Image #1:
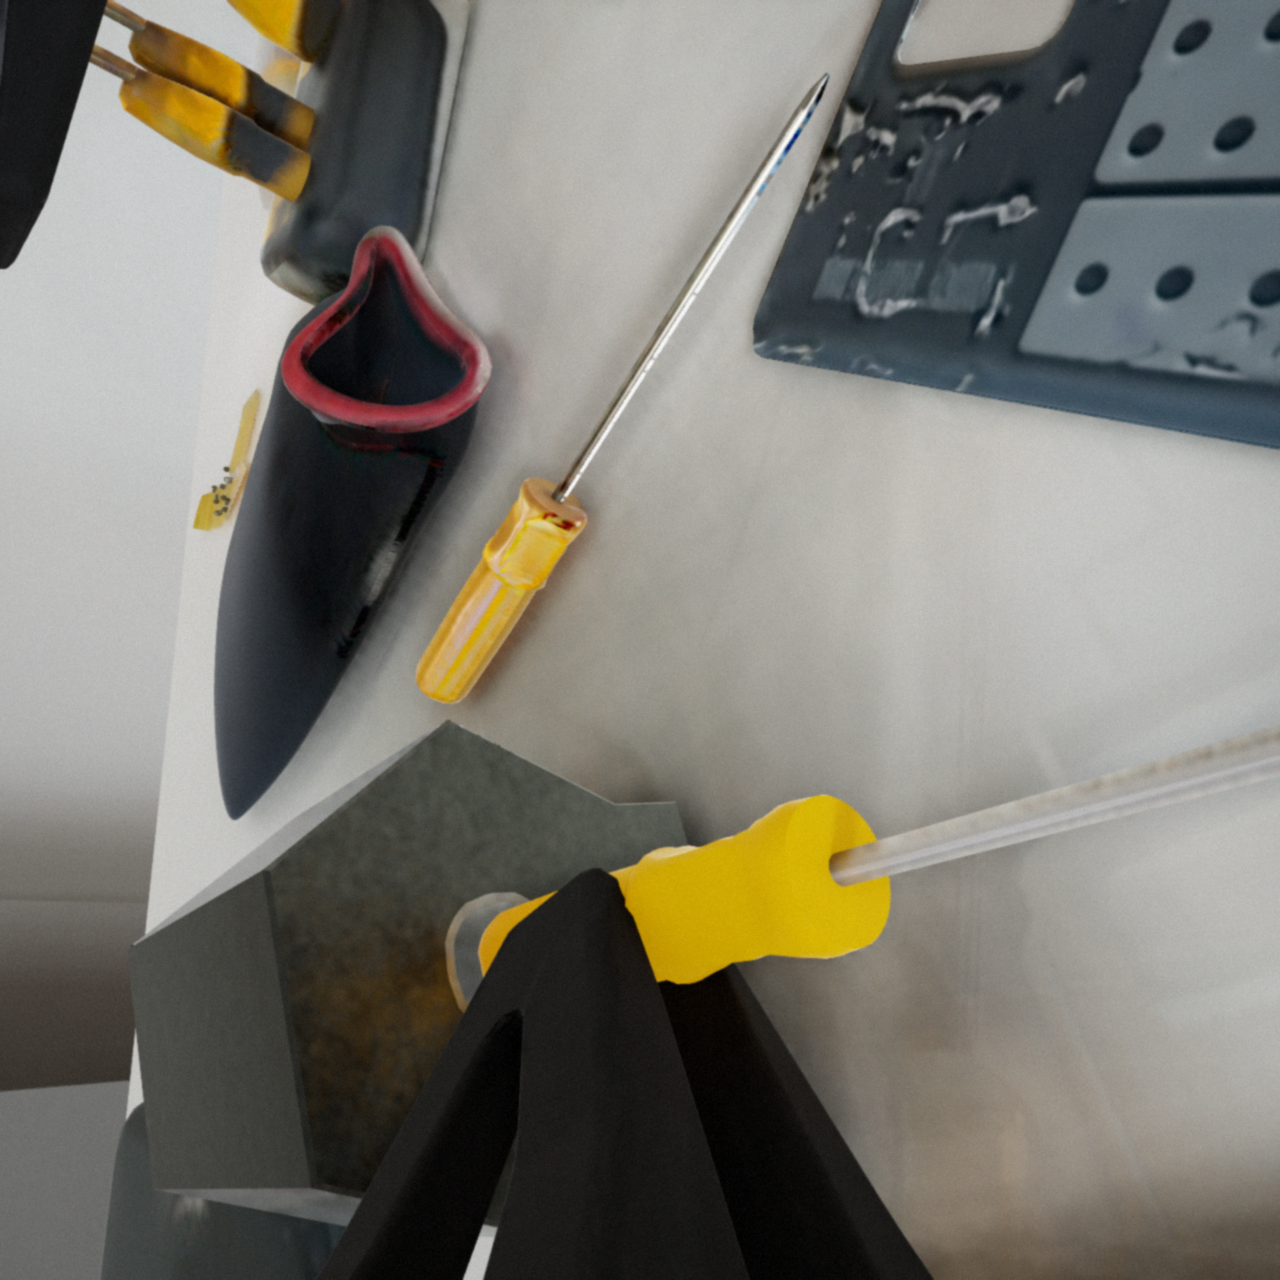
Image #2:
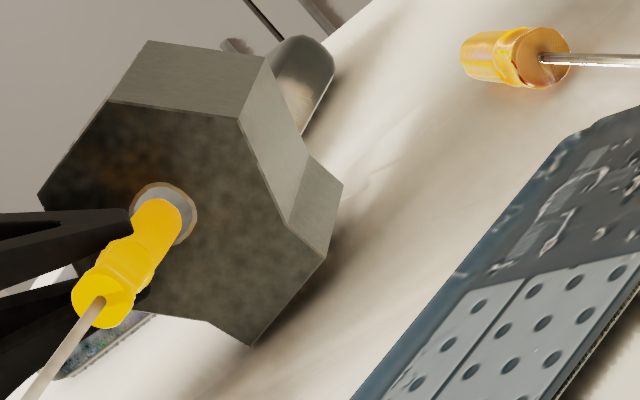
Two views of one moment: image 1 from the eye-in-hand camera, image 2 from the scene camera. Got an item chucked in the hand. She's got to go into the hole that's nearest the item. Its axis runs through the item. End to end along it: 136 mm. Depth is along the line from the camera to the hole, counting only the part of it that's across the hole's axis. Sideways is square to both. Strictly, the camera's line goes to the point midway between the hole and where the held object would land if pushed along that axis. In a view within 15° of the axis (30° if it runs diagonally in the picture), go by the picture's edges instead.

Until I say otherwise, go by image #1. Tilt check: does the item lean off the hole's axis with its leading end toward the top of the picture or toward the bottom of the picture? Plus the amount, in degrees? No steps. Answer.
0°
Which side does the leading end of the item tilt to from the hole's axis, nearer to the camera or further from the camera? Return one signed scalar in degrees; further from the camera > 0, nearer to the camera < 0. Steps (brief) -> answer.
Leading end at (513, 958)
50 mm back along its center line: (829, 872)
If it were straight, that would be at (851, 859)
The difference has a component of 24.1 px nearer to the camera
At about 7.09 px/mm, that's 24.1 / 7.09 = 3.4 mm
Its tail end leans asin(3.4 / 50) = 4° that way, so its leading end points further from the camera
Answer: 4
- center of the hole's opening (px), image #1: (504, 959)
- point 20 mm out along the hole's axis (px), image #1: (609, 928)
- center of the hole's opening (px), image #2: (162, 214)
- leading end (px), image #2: (160, 218)
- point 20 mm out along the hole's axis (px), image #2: (146, 247)
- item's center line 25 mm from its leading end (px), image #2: (133, 256)
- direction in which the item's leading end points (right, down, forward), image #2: [0.16, -0.33, 0.93]
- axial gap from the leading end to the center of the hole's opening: 1.8 mm
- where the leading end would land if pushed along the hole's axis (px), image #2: (162, 215)
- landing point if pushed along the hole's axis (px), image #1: (504, 961)
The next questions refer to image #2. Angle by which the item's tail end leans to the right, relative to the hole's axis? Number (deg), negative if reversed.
-4
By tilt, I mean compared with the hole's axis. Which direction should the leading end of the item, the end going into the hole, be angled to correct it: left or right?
left
